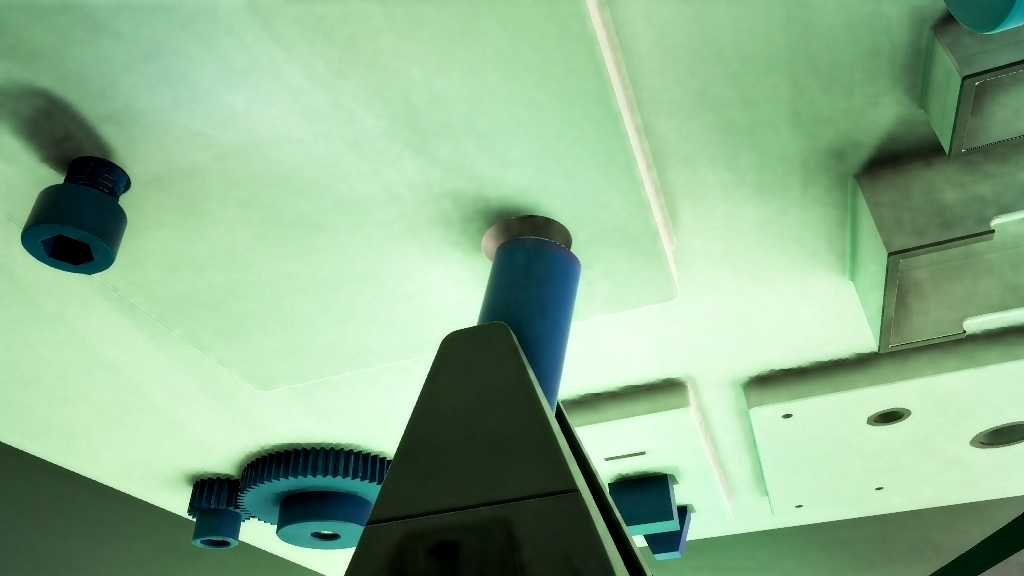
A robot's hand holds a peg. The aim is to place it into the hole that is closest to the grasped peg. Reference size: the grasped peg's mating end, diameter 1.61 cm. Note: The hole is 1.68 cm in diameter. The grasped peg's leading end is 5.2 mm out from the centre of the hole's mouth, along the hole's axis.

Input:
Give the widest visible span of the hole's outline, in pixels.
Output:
89 px
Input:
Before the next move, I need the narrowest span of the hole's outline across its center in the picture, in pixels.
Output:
55 px
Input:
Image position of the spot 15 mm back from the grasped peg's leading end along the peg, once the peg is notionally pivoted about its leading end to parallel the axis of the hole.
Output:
(543,330)
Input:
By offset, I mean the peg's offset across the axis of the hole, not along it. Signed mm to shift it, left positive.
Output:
2 mm
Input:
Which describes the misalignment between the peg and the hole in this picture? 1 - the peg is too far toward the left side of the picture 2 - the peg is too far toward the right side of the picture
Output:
2
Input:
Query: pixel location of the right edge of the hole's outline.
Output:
(571,241)
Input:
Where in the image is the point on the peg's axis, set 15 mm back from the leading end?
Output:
(522,333)
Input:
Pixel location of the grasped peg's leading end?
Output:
(538,260)
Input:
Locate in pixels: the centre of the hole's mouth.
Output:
(526,244)
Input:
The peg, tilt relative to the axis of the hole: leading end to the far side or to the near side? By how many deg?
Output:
near side, 4.5°
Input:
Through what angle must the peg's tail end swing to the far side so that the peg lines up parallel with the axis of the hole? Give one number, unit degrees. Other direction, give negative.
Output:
-4.5
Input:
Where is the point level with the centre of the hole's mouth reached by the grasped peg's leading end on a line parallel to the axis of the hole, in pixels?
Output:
(536,238)
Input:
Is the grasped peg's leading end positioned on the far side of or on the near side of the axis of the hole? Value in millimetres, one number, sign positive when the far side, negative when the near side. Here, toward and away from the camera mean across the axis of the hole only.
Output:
-2
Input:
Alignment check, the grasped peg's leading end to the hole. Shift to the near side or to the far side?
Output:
far side
